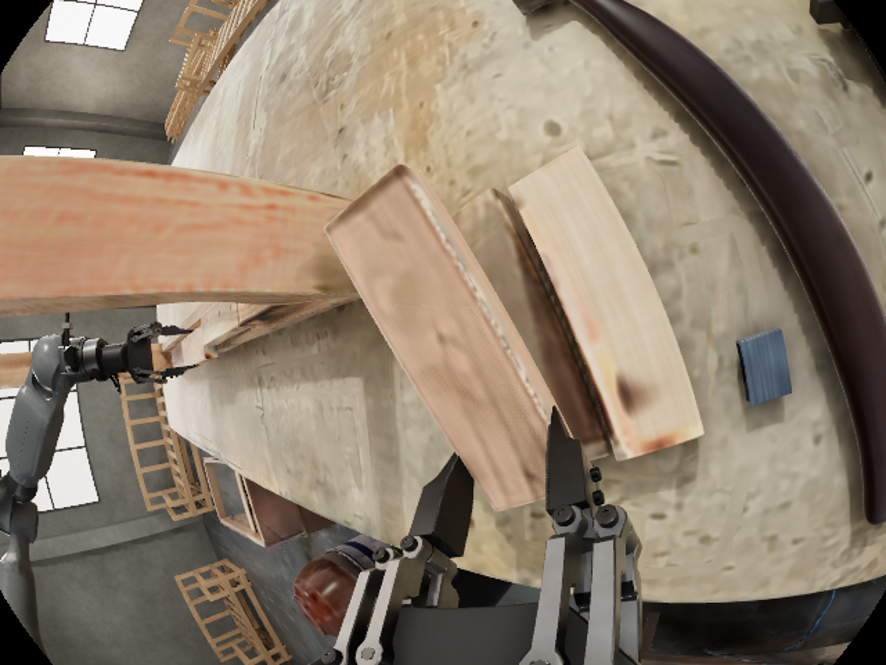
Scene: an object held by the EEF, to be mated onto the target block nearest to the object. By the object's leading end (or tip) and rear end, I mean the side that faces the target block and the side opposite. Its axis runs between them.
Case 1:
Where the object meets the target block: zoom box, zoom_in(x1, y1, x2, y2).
zoom_in(260, 195, 730, 665)
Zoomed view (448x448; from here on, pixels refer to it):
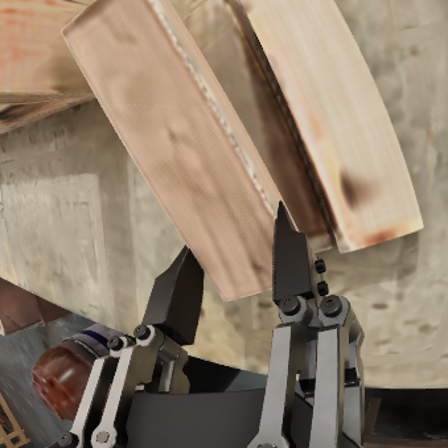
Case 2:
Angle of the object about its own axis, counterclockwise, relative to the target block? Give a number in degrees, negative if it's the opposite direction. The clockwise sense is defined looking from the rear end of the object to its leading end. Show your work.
Across its leading end, its midline runs from (118, 4) to (269, 264)
Matched to the target block, that would run from (120, 3) to (267, 265)
So it's rolled about 1° counterclockwise
Answer: 1
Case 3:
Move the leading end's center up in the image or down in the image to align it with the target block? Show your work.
Leading end at (198, 140), target block at (240, 130)
Gap along the axis ≈ 34.7 mm
Pushed straight on, it lands at (230, 135)
Its miss has a component of 4.1 px down in the image
Scale that way ≈ 1.78 px/mm
Offset = 4.1 / 1.78 = 2.3 mm
Answer: Up
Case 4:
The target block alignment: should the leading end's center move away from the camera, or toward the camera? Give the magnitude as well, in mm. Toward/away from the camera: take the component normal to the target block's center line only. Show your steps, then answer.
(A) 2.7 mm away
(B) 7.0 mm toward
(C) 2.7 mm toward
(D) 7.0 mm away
Leading end at (198, 140), target block at (240, 130)
Gap along the axis ≈ 34.7 mm
Pushed straight on, it lands at (230, 135)
Its miss has a component of 11.2 px away from the camera
Scale that way ≈ 1.6 px/mm
Offset = 11.2 / 1.6 = 7.0 mm
Answer: B
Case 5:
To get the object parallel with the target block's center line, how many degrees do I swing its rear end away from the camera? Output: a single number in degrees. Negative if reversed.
13
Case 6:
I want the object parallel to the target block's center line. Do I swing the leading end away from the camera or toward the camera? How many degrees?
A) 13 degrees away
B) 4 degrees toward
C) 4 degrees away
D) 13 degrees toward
D
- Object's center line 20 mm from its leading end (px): (185, 153)
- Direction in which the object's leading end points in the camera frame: [0.34, -0.26, 0.90]
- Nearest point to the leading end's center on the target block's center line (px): (210, 133)
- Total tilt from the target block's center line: 19 degrees
